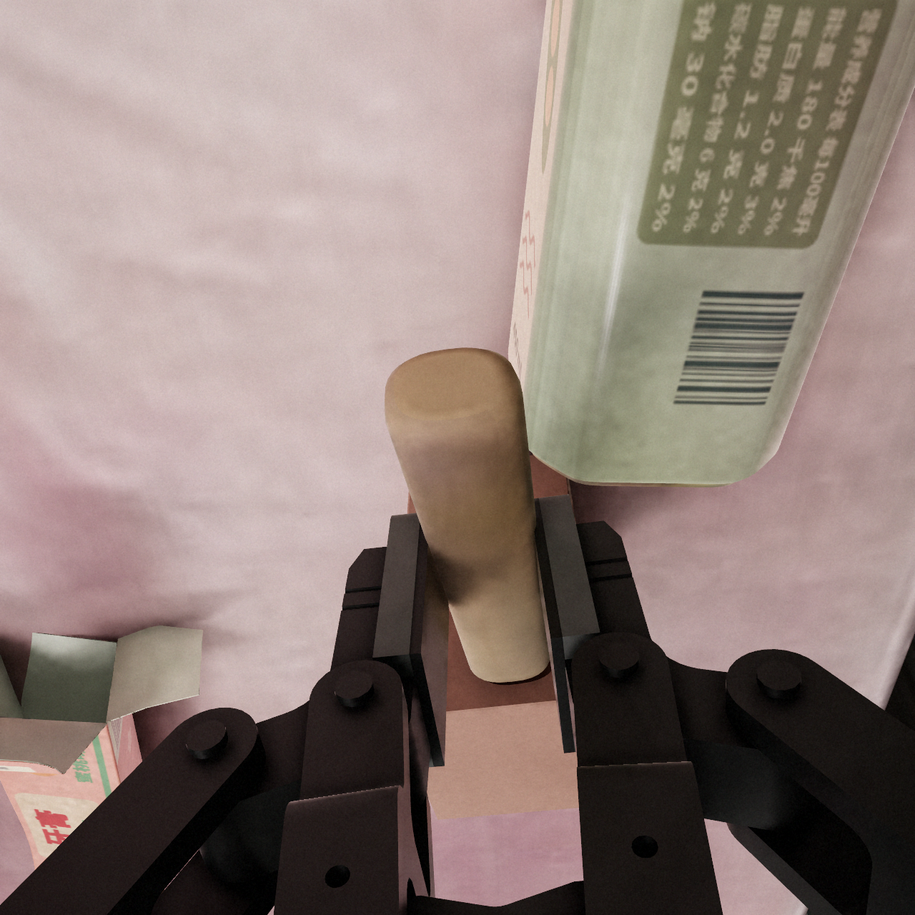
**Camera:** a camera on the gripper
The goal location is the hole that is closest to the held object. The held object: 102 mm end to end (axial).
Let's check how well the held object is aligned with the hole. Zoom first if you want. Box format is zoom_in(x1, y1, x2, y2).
zoom_in(230, 330, 740, 840)
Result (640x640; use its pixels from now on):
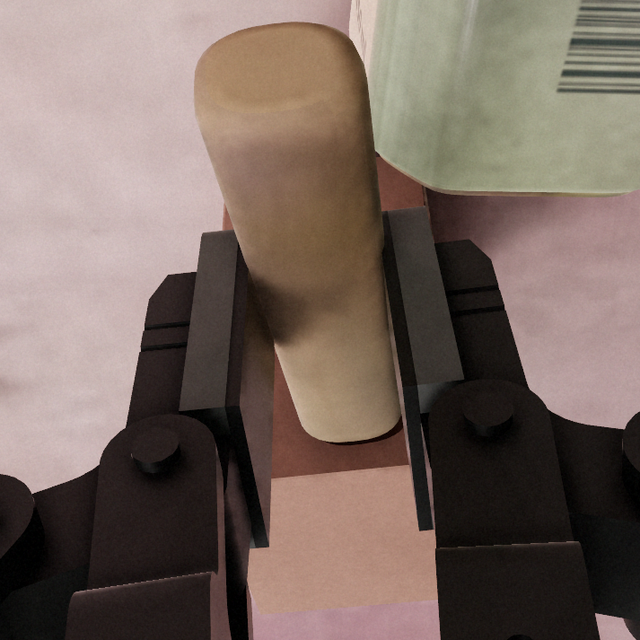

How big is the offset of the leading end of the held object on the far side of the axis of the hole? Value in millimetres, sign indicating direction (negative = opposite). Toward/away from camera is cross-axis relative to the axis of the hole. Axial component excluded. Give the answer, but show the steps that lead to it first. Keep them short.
Leading end at (350, 406), hole at (359, 411)
Gap along the axis ≈ 16.9 mm
Pushed straight in, it lands at (364, 460)
Its miss has a component of 48.4 px nearer to the camera
Scale that way ≈ 4.56 px/mm
Offset = 48.4 / 4.56 = 10.6 mm
Final answer: -10.6

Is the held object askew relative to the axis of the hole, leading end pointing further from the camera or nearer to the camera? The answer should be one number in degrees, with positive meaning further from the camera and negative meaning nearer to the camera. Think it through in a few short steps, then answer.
If it were straight, the held object would be seen about 36° from end-on
It's seen about 19° from end-on
Its back end leans 36 - 19 = 17° nearer to the camera, so its leading end points further from the camera
Final answer: 17

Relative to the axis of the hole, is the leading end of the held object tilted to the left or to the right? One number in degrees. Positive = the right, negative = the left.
-1

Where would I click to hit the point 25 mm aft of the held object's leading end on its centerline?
(338, 352)

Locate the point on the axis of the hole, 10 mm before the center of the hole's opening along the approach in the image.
(351, 380)

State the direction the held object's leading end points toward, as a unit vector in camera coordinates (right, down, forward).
[0.12, 0.51, 0.85]

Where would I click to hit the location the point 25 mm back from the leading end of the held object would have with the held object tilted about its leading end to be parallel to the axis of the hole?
(325, 314)
